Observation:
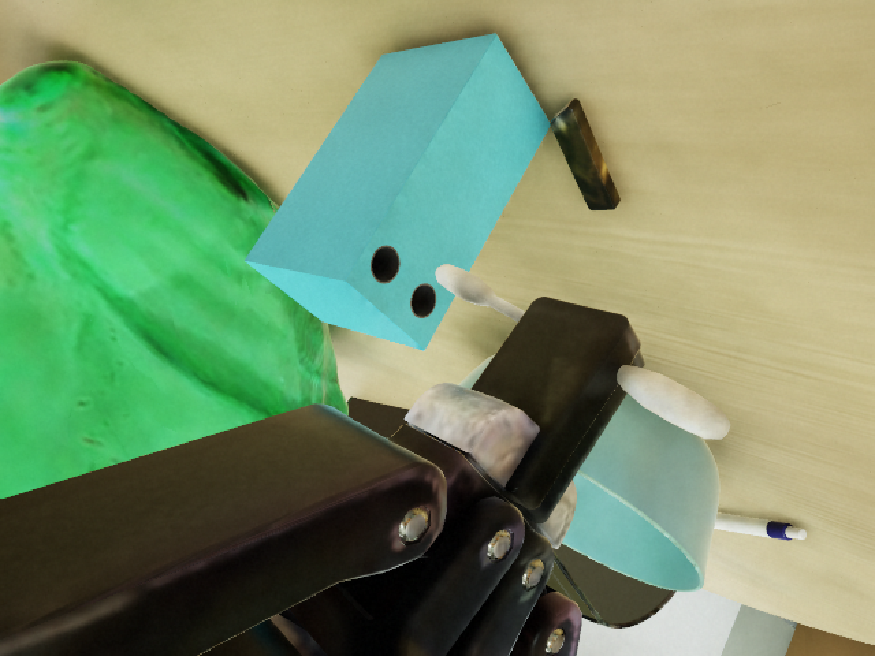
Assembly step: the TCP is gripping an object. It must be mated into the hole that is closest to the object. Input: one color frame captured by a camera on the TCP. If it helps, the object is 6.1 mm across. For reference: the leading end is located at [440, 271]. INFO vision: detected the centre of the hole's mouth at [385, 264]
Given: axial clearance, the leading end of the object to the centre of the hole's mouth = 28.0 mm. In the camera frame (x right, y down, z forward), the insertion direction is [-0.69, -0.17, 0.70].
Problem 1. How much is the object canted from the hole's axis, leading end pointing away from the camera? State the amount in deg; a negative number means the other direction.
9
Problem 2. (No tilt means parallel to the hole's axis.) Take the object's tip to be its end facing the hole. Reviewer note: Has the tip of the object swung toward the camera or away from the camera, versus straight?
The tip has swung 9° away from the camera.
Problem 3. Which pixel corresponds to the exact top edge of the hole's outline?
[388, 247]
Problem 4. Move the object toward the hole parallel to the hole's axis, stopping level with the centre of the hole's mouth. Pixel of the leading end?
[369, 260]
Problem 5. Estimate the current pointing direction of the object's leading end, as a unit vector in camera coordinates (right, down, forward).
[-0.52, -0.36, 0.77]
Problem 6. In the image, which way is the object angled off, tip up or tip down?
Tip up
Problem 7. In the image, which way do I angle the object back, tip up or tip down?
Tip down
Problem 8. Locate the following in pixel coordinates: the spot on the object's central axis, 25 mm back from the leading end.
[500, 305]
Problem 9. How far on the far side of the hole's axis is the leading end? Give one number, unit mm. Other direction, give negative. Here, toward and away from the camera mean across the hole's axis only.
-6.0
